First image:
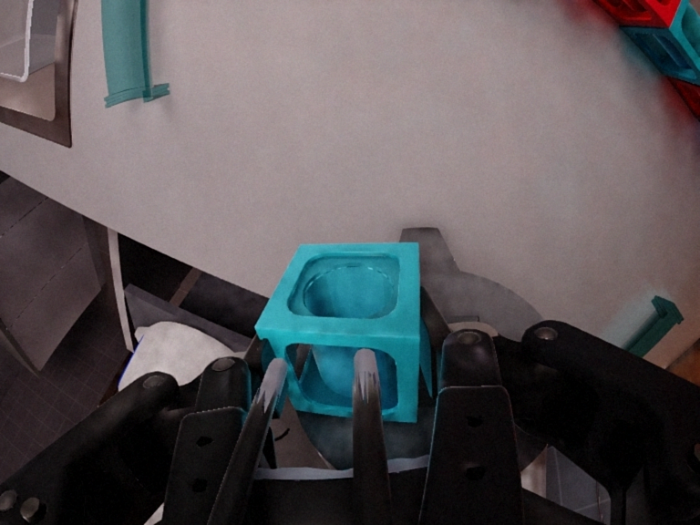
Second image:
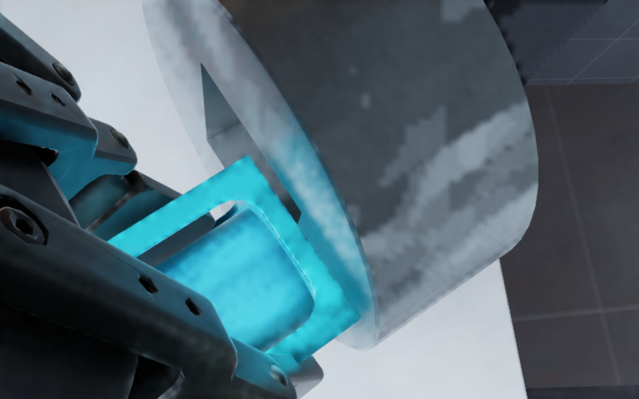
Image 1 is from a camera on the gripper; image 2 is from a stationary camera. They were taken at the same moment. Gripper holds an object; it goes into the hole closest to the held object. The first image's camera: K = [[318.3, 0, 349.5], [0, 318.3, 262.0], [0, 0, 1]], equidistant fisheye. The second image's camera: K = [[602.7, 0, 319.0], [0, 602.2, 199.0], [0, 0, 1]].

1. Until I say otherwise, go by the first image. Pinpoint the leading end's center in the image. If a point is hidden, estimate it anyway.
[362, 369]
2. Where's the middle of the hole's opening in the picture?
[432, 357]
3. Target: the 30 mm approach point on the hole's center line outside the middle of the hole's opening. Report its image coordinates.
[438, 307]
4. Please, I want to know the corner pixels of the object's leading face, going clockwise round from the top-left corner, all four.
[321, 327], [419, 328], [416, 423], [293, 413]
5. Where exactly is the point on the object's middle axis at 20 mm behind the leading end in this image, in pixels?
[356, 335]
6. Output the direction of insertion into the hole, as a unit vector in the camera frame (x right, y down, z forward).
[0.12, 0.79, 0.61]
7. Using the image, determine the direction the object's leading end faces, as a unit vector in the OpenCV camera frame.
[0.14, 0.83, 0.54]
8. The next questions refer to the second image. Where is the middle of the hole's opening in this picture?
[247, 171]
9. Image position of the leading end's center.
[297, 252]
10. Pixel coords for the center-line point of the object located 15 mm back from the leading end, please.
[248, 285]
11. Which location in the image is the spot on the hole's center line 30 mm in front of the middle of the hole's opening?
[150, 224]
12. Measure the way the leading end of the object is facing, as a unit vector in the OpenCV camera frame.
[0.81, -0.53, 0.24]
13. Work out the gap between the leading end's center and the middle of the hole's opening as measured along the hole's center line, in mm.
2.8 mm
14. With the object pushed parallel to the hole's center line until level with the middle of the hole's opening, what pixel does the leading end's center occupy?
[306, 246]
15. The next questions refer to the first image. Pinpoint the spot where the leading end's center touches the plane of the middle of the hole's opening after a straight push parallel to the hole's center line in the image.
[363, 373]
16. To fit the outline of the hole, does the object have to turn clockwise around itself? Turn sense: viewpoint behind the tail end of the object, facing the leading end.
no
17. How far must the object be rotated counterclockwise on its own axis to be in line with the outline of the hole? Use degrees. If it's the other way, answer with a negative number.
3
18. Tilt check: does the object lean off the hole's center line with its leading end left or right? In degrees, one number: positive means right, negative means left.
1
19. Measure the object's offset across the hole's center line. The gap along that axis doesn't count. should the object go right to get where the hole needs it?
yes
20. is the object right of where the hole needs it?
no
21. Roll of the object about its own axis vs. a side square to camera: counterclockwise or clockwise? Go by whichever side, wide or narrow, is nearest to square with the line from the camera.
clockwise
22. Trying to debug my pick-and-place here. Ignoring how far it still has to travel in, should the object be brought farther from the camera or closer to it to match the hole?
Farther
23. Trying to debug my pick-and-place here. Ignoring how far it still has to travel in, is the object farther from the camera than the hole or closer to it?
Closer
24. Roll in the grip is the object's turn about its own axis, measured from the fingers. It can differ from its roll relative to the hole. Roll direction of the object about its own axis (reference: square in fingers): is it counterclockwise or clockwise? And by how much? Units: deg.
clockwise, 12°
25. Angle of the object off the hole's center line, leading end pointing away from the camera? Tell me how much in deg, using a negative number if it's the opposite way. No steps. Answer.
-4
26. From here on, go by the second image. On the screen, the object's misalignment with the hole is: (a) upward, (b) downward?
(b) downward
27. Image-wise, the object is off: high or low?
Low
